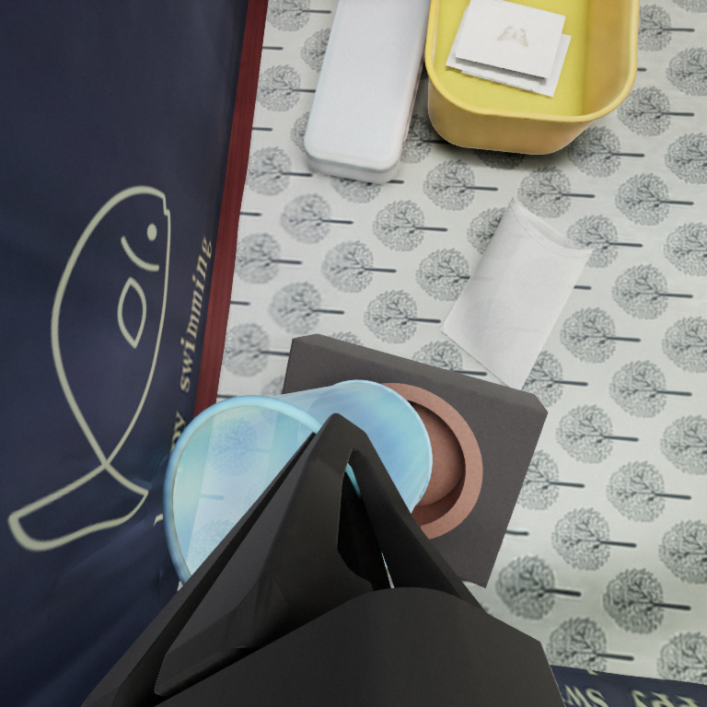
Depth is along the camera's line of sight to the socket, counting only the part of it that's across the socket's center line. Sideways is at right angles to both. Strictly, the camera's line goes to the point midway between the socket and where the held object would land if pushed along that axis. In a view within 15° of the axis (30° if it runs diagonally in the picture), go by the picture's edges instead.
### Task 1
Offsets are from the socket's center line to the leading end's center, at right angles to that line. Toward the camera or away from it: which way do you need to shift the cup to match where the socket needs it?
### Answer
Away
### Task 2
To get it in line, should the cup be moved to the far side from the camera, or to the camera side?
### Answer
To the far side from the camera, 6.9 mm.
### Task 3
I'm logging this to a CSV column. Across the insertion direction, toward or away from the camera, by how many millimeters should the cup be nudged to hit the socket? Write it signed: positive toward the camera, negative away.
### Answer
-6.9
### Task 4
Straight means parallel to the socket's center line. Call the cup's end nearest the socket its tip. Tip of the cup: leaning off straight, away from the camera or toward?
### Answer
Away
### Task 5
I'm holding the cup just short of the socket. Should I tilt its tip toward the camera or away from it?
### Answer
Toward the camera.
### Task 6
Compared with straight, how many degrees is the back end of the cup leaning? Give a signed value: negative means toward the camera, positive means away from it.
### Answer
-3°
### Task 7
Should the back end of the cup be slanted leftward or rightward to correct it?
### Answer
It should be slanted rightward.
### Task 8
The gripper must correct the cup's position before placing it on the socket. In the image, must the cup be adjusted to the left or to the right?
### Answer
To the right
